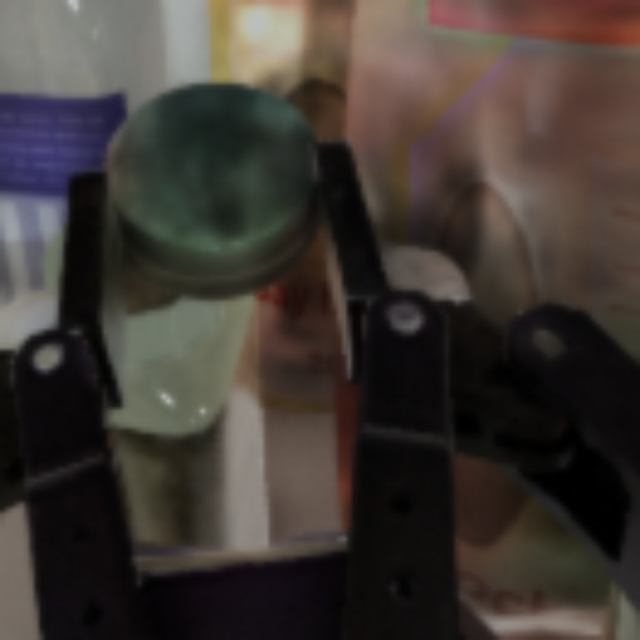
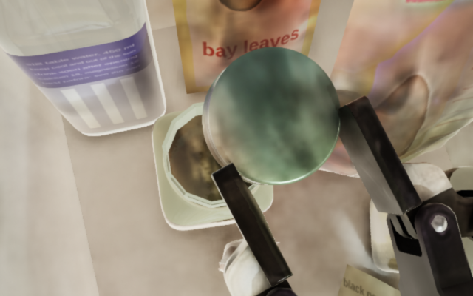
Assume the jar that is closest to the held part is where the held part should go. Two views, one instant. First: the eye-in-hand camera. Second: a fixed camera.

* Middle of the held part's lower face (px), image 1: [214, 207]
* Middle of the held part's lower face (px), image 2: [264, 120]
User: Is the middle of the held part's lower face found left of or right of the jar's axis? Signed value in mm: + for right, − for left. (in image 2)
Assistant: 16.5
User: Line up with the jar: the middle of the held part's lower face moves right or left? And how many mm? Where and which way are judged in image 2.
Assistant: Left, 16.5 mm
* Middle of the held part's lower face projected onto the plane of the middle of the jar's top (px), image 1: [218, 245]
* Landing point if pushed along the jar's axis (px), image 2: [261, 127]
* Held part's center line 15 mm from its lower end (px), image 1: [210, 158]
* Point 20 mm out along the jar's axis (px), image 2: [218, 138]
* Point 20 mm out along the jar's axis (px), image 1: [120, 177]
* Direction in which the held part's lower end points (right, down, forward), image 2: [-0.18, 0.02, 0.98]
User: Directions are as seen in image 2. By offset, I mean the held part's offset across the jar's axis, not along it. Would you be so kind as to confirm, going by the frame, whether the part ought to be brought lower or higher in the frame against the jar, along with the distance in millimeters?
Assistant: Lower, 9.3 mm
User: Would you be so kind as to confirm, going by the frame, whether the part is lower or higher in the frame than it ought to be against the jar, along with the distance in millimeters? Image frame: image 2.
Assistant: Higher, 9.3 mm
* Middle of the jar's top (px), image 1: [130, 254]
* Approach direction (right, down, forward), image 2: [-0.08, 0.20, 0.98]
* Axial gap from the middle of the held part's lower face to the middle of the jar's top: 10.1 mm
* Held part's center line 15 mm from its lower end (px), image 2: [275, 116]
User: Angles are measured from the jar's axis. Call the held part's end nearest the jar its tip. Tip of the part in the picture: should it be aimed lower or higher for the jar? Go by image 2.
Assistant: lower
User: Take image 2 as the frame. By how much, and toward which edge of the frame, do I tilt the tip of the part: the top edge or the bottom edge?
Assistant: 11° toward the bottom edge
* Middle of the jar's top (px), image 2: [216, 151]
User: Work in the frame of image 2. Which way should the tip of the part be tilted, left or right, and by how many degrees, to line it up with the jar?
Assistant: Right, 6 degrees
